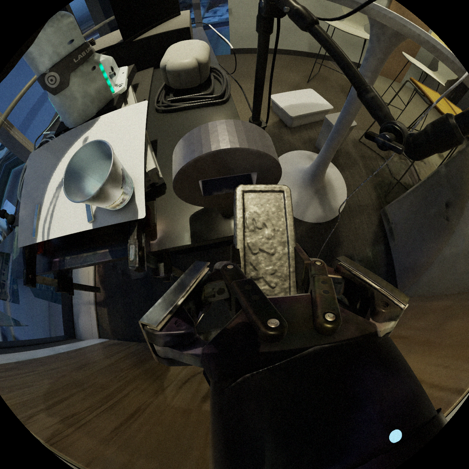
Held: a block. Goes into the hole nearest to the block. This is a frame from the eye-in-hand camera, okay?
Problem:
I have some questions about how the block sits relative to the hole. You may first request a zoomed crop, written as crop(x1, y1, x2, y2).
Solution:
crop(170, 140, 360, 330)
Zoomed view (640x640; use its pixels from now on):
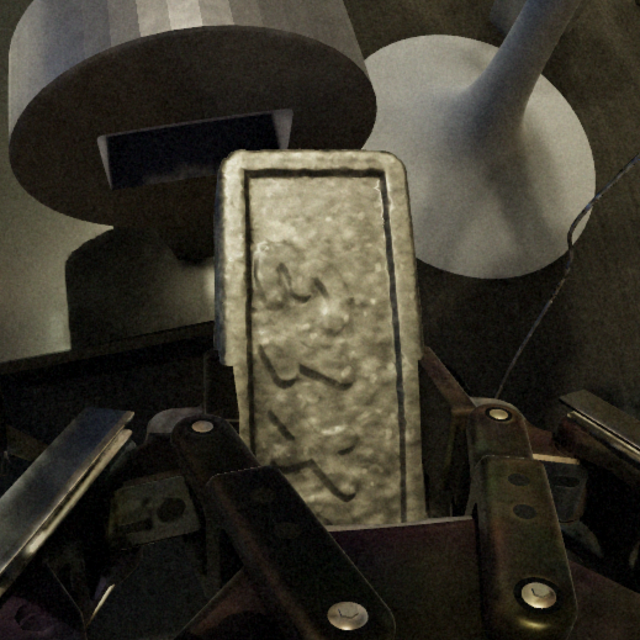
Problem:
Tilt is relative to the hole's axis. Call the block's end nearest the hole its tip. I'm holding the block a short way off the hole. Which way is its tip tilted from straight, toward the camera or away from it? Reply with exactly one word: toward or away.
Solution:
toward
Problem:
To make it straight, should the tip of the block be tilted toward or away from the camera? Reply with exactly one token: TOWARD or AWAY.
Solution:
AWAY
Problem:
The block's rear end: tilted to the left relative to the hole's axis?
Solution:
yes
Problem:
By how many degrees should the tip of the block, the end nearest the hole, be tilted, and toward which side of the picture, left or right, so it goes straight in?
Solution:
8° to the left
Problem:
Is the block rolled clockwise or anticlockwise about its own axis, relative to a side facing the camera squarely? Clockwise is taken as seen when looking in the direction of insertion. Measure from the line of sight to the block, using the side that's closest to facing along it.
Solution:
clockwise
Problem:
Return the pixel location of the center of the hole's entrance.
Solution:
(196, 150)
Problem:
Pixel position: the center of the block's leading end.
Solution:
(305, 166)
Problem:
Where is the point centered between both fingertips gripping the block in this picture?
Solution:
(314, 378)
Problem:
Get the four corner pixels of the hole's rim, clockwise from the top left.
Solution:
(92, 136), (294, 107), (284, 165), (111, 190)
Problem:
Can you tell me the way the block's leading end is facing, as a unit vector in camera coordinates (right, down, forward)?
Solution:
[-0.02, -0.98, 0.18]
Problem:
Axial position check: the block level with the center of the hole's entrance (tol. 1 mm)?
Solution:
no
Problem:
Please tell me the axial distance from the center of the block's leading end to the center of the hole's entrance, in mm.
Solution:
12 mm
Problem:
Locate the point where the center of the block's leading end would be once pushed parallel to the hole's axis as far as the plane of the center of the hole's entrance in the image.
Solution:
(296, 131)
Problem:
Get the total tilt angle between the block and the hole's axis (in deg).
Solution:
9°
